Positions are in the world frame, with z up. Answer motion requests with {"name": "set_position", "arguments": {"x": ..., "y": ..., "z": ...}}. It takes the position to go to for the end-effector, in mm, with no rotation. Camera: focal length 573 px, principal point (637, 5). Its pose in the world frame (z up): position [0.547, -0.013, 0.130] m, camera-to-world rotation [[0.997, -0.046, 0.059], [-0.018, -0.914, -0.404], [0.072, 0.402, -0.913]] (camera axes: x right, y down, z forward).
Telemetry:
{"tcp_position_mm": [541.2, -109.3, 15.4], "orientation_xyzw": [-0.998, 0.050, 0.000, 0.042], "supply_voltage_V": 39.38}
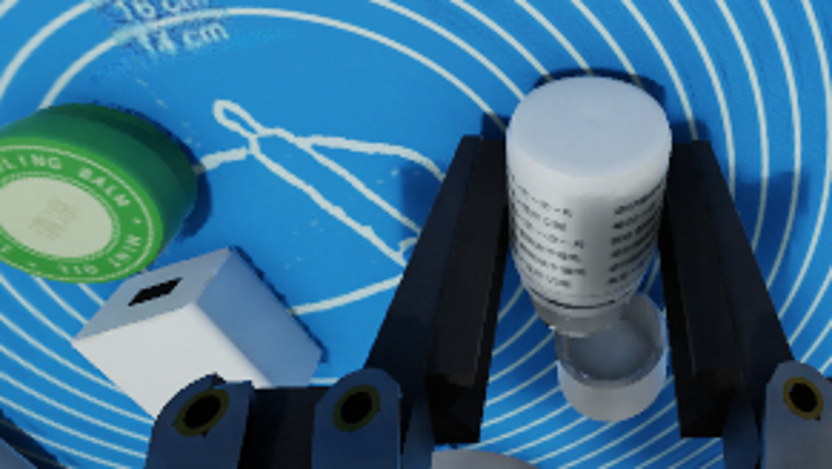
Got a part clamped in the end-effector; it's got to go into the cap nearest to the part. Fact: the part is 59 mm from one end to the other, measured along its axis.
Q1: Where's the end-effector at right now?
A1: [541.2, -109.3, 15.4]

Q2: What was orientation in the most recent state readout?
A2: [-0.998, 0.050, 0.000, 0.042]

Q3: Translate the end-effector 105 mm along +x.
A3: {"name": "set_position", "arguments": {"x": 646.2, "y": -109.3, "z": 15.4}}

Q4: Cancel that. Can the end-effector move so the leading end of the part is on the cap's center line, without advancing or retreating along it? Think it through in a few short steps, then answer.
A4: Now at [541.2, -109.3, 15.4]
Move by [7.4, 0.0, -1.8]
x: 541.2 + 7.4 = 548.6
y: -109.3 + 0.0 = -109.3
z: 15.4 - 1.8 = 13.6
So: {"name": "set_position", "arguments": {"x": 548.6, "y": -109.3, "z": 13.6}}
